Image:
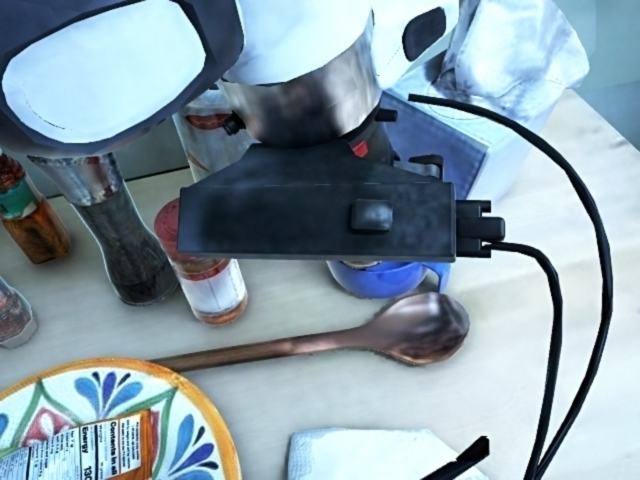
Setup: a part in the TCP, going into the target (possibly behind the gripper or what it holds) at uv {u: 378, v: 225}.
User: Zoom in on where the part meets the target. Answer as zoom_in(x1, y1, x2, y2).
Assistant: zoom_in(260, 180, 550, 470)
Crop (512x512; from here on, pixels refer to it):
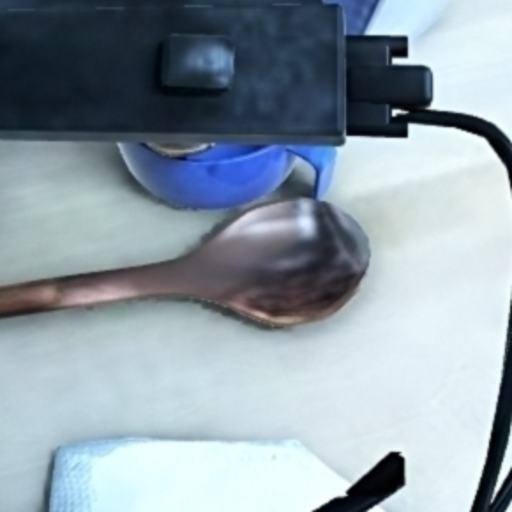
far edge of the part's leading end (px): (182, 69)
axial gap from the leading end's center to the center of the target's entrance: 0.0144 m
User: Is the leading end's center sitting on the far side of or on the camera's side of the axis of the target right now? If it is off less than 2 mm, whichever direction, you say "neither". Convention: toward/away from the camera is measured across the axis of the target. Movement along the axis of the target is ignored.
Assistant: camera's side
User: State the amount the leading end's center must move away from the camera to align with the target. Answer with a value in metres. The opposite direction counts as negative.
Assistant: 0.0338
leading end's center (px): (185, 112)
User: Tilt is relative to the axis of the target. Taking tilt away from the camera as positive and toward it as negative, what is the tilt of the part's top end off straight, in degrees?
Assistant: -11°
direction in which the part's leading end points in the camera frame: [0.27, 0.50, 0.82]
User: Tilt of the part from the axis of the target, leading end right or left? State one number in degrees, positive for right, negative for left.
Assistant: 10
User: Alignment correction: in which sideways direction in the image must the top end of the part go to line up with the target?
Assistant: Right
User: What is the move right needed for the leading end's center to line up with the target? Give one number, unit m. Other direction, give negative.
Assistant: 0.0122
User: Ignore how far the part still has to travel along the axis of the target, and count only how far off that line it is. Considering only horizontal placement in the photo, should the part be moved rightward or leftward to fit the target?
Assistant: It should be moved rightward.
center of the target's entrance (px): (209, 81)
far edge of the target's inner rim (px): (205, 13)
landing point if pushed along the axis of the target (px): (186, 131)
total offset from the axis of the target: 0.0359 m
